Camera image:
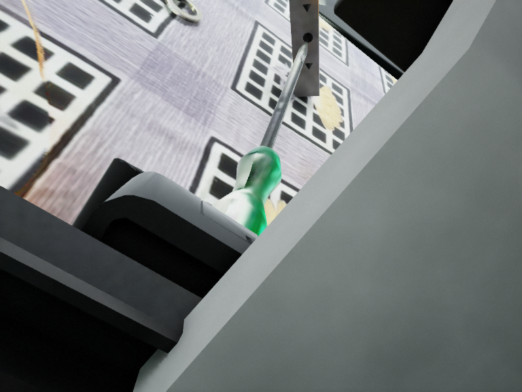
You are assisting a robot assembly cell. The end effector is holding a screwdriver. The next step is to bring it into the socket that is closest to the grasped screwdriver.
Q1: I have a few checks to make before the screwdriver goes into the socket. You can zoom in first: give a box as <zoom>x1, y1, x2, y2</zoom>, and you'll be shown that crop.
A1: <zoom>270, 0, 370, 100</zoom>
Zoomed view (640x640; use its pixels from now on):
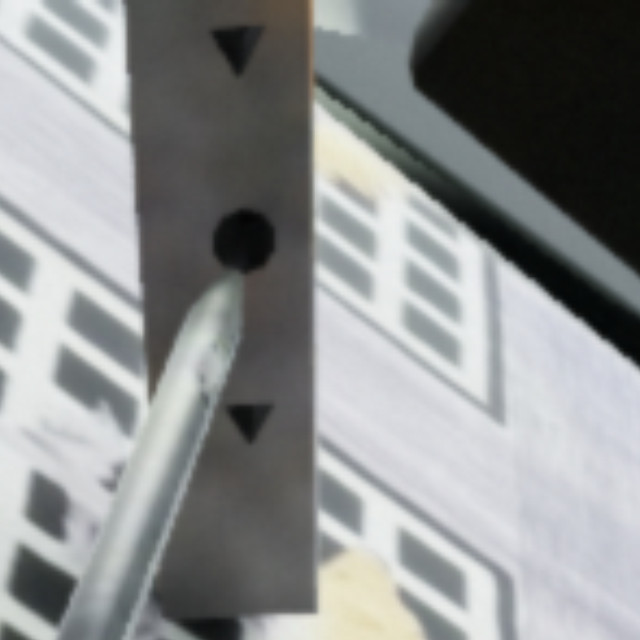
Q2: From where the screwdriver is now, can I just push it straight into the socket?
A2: Not yet. Swing the screwdriver's rear end 7 degrees to the right, pivoting on its leading end. Shift the screwdriver 1.0 mm to the right and 2.7 mm nearer to the camera. Then push it straight in.
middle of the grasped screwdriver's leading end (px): [231, 279]
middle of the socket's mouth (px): [244, 241]
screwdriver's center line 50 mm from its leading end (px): [155, 455]
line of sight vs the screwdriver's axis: 21 degrees
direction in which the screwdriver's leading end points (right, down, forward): [0.24, -0.65, 0.72]
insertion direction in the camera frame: [0.13, -0.69, 0.71]
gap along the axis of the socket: 4.3 mm
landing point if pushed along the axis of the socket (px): [233, 264]
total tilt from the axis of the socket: 7 degrees
